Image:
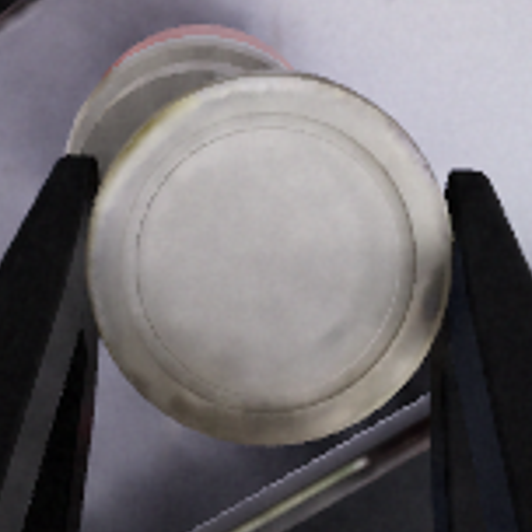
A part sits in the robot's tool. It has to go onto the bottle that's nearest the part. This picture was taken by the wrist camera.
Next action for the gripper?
Swing the part's rear end 3° to the right and 5° toward the bottom of the picture, pivoting on its leading end. Move the part 7 mm to the left and 3 mm toward the top of the picture. Then guide it straight on.

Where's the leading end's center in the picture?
(268, 243)

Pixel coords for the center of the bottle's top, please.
(198, 199)

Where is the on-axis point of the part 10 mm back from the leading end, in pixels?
(266, 263)

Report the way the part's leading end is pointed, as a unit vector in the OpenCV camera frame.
[0.06, -0.10, 0.99]

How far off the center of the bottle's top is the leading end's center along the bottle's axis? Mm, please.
Can't tell exactly from nearly end-on: about 0 to 12 mm. A look from the side would help.

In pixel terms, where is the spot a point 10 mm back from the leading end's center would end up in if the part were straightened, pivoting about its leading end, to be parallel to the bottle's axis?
(272, 272)

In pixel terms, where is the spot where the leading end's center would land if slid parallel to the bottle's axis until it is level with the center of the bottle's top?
(267, 233)

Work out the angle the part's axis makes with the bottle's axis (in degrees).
5°
